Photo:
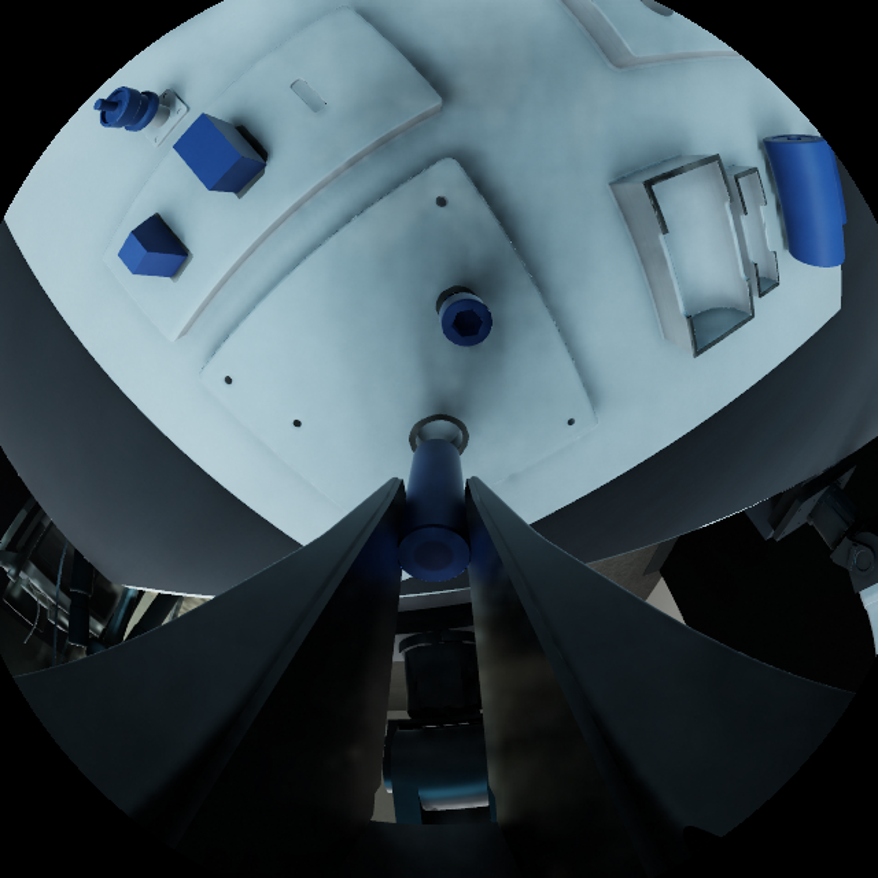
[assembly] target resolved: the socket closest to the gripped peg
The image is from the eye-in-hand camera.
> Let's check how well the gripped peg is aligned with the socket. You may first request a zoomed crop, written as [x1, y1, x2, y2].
[280, 340, 610, 670]
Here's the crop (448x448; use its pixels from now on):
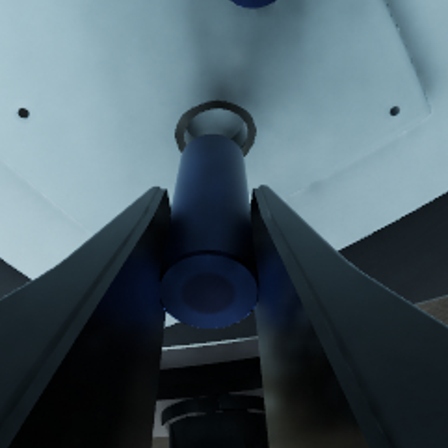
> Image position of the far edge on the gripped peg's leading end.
(215, 192)
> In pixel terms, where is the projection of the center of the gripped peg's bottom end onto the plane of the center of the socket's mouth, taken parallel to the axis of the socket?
(209, 135)
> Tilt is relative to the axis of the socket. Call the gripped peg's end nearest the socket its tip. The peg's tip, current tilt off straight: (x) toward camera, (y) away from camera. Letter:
y
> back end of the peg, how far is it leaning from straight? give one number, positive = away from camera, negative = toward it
-16°
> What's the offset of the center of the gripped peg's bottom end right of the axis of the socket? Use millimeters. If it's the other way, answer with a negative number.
-2
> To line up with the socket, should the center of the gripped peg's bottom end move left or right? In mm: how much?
right, 2 mm
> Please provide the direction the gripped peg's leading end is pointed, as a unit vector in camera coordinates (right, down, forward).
[0.00, -0.34, 0.94]
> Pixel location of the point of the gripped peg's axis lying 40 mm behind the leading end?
(210, 258)
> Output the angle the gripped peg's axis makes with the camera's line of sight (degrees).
24°
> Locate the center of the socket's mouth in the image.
(216, 135)
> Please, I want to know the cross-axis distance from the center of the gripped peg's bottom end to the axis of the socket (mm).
2 mm
